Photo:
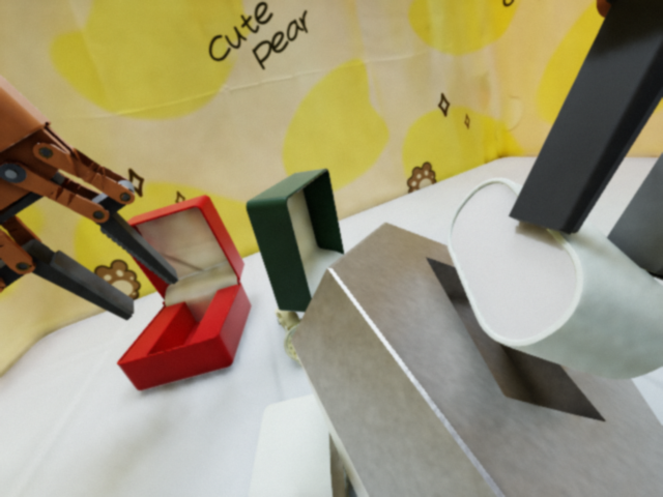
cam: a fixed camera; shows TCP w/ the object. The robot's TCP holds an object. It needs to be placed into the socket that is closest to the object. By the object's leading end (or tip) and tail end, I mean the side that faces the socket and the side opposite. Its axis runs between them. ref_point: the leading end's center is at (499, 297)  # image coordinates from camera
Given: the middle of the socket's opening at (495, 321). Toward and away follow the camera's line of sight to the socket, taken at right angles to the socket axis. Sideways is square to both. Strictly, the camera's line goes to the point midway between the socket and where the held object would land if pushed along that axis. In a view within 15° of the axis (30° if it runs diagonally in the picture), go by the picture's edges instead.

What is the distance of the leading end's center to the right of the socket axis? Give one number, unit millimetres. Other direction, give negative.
-5.0

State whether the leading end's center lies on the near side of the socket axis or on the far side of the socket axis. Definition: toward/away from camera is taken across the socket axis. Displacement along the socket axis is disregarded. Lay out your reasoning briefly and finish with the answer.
Leading end at (499, 297), socket at (495, 321)
Gap along the axis ≈ 8.2 mm
Pushed straight in, it lands at (487, 310)
Its miss has a component of 3.2 px to the far side
Scale that way ≈ 0.88 px/mm
Offset = 3.2 / 0.88 = 3.6 mm
Final answer: Far side

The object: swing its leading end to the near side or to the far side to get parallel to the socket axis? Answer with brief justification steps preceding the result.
If it were straight, the object would be seen about 71° from end-on
It's seen about 66° from end-on
Its tail end leans 71 - 66 = 5° to the near side, so its leading end points to the far side
Final answer: Near side
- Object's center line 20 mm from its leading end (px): (538, 266)
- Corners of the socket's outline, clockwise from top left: (424, 256), (490, 280), (607, 423), (505, 397)
